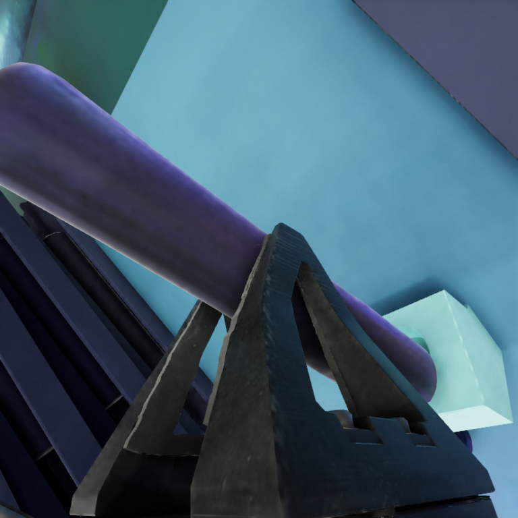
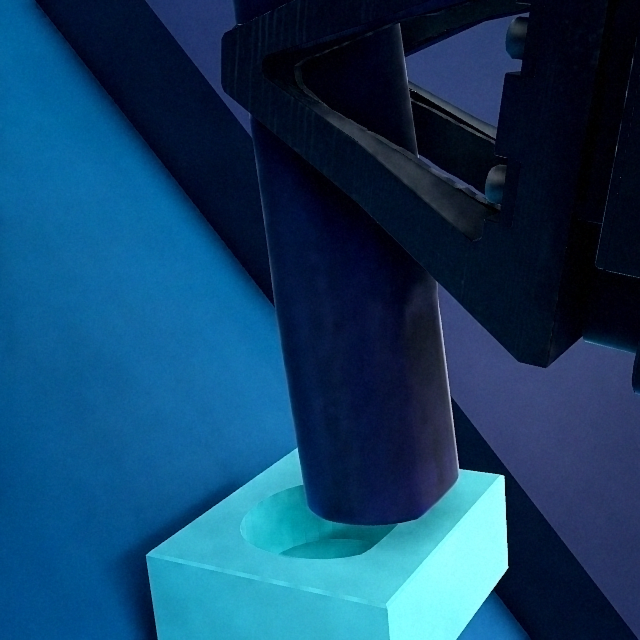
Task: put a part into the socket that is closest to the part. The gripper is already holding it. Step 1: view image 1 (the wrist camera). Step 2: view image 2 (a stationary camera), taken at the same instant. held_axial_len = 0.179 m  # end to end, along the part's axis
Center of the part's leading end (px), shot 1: (403,378)
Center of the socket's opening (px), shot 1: (394,362)
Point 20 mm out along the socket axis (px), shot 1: (369,347)
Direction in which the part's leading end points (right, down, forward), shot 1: [0.76, 0.53, 0.38]
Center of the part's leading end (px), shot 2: (384,494)
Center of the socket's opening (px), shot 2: (328,516)
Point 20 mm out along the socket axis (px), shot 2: (320,431)
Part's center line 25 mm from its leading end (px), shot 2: (369,384)
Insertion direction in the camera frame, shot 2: [0.09, 0.97, 0.25]
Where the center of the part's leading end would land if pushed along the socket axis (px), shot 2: (386,514)
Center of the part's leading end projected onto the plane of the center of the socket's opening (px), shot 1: (409,381)
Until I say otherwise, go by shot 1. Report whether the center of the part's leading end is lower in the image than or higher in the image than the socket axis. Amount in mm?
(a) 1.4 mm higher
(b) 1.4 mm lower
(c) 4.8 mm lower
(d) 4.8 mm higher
c
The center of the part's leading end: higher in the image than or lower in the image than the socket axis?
Lower
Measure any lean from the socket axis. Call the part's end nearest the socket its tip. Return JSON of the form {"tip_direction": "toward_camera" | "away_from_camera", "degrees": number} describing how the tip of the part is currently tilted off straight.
{"tip_direction": "toward_camera", "degrees": 3}
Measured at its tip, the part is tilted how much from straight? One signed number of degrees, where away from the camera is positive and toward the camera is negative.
-3°
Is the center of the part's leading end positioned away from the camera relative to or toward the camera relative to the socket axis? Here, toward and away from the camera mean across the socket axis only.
Toward
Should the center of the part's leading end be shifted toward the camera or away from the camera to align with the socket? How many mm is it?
11.8 mm away
